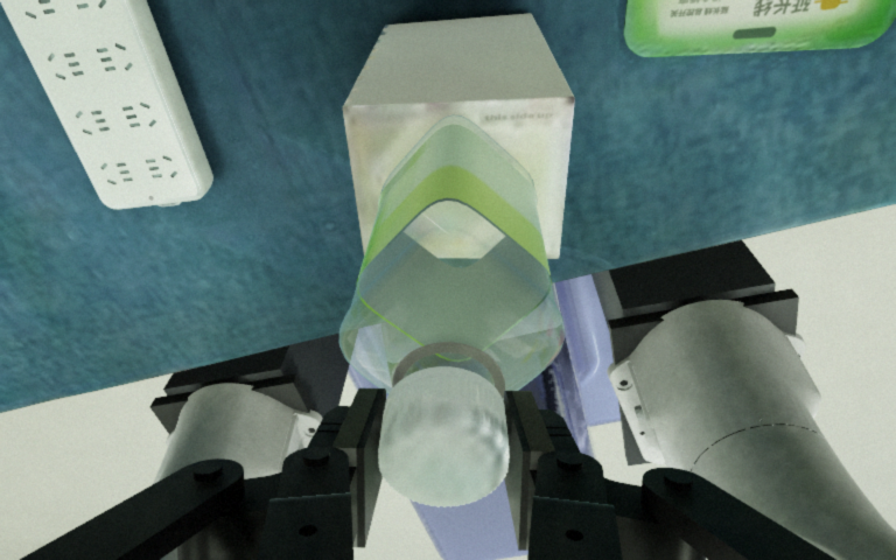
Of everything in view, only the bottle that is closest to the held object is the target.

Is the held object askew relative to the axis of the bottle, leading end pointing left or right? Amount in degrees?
1 deg left

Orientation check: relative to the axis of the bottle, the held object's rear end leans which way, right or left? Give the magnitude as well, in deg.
1 deg right

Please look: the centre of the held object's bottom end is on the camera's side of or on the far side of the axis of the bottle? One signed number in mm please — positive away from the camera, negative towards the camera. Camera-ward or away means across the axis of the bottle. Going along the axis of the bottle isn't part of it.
-1.8

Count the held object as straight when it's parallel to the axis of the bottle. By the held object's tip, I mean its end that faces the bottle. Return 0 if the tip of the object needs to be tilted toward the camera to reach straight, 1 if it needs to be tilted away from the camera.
0

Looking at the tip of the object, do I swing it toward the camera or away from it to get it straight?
Toward

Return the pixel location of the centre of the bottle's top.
(448, 388)

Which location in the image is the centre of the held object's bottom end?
(444, 413)

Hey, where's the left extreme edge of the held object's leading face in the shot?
(384, 411)

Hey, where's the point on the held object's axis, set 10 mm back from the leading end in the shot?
(444, 441)

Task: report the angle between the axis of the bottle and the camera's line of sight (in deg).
44

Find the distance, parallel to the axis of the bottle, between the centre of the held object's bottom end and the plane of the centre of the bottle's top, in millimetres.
11.3 mm

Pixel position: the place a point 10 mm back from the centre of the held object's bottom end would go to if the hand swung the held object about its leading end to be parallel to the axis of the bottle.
(443, 443)

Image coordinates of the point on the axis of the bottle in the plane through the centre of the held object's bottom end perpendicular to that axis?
(447, 418)

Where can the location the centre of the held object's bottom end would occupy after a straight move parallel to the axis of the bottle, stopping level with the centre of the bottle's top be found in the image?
(446, 383)
